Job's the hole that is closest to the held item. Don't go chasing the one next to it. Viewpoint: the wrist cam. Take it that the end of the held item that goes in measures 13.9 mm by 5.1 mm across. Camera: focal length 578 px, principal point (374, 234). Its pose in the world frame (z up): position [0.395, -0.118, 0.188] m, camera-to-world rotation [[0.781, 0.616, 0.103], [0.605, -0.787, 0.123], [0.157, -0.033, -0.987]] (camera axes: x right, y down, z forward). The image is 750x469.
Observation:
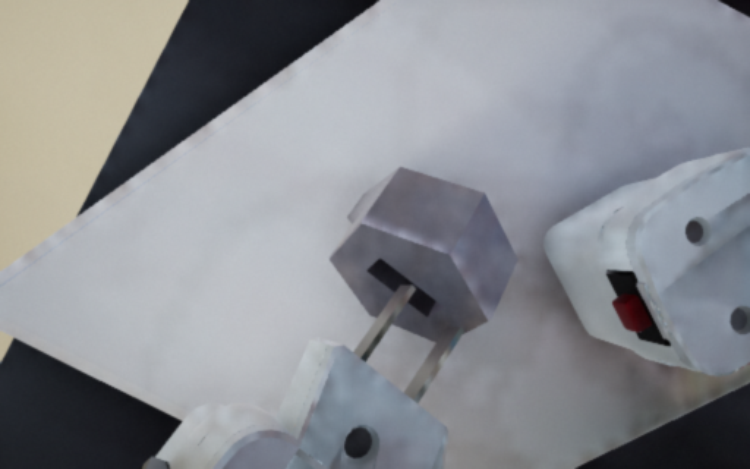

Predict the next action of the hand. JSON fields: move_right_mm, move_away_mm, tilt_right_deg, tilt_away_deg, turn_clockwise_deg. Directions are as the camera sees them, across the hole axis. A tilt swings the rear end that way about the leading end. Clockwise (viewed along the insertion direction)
{"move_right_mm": -6.3, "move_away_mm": 1.5, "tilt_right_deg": 5, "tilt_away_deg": -17, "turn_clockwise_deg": -10}
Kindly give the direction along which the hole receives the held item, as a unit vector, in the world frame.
[0.00, 0.88, -0.47]
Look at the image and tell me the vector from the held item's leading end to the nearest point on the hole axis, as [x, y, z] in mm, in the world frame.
[-5.6, -1.5, -2.8]
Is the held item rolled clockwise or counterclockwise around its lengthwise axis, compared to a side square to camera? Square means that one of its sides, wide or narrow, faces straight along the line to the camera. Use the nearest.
clockwise
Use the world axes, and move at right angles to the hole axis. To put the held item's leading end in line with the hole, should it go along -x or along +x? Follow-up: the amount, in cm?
-x, 0.6 cm
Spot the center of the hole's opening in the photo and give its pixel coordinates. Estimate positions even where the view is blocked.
(404, 288)
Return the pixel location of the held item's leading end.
(432, 307)
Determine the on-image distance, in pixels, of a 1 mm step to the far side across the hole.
2.8
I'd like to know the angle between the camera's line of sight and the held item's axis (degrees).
75.2 deg
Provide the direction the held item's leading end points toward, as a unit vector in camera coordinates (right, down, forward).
[0.57, -0.76, 0.30]
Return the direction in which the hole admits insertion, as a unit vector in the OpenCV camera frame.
[0.46, -0.68, 0.57]
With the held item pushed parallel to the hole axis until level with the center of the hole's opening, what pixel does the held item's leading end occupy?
(435, 301)
